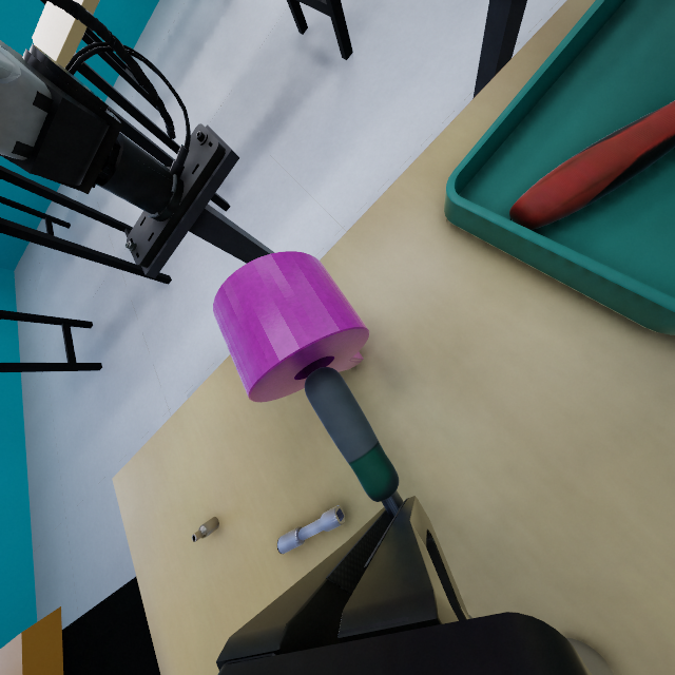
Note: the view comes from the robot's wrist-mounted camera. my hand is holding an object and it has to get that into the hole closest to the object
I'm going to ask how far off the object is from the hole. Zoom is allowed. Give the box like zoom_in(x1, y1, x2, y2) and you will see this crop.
zoom_in(210, 330, 400, 520)
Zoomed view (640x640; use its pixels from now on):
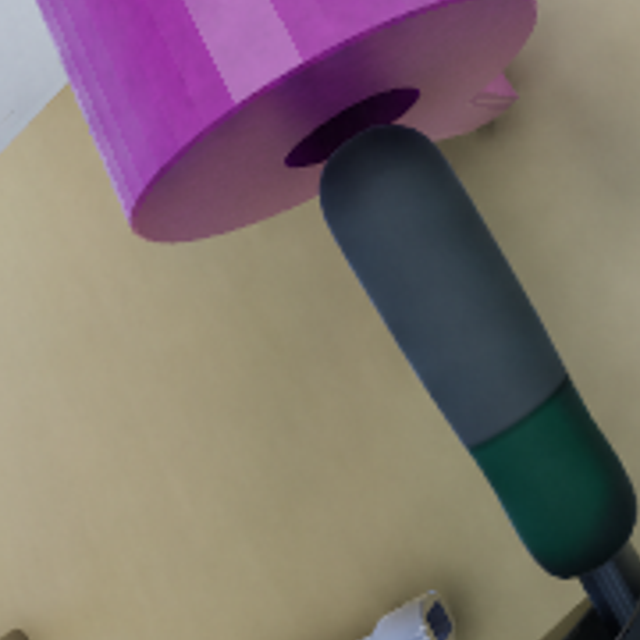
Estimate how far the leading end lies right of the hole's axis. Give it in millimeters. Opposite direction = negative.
0
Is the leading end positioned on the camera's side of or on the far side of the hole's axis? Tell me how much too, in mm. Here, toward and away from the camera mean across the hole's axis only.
Unclear from this view: somewhere between 2 mm to the camera's side and 9 mm to the far side. A closer look or another angle would help.
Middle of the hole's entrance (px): [354, 128]
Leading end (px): [357, 137]
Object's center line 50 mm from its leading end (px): [520, 420]
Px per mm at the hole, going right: 6.0
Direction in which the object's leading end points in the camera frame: [-0.52, -0.80, 0.30]
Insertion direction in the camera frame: [-0.51, -0.80, 0.32]
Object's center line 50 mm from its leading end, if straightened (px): [517, 424]
